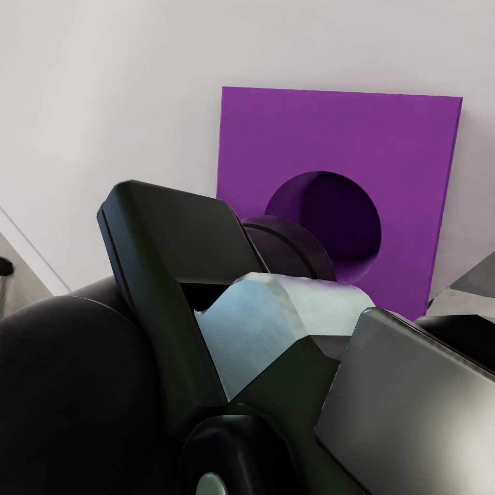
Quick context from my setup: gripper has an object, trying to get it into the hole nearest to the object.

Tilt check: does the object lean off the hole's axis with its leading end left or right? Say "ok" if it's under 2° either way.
right
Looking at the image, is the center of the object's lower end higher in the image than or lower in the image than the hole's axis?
lower
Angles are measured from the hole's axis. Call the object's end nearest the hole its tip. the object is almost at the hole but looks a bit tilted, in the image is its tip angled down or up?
its tip is angled up.
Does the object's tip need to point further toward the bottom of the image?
Yes
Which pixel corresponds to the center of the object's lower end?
(272, 282)
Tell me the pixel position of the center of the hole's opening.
(319, 232)
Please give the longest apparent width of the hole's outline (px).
122 px
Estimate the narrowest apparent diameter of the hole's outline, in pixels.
117 px
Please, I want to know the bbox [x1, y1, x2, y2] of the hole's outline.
[262, 171, 381, 292]
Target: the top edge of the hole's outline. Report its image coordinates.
(321, 171)
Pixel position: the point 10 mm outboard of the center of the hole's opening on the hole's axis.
(308, 239)
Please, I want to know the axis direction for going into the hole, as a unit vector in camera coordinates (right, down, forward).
[0.39, -0.20, 0.90]
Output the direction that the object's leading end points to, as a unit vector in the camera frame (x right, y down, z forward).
[0.44, -0.23, 0.87]
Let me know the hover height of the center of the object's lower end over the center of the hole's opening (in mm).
25 mm
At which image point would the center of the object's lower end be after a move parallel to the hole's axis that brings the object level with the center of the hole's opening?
(304, 258)
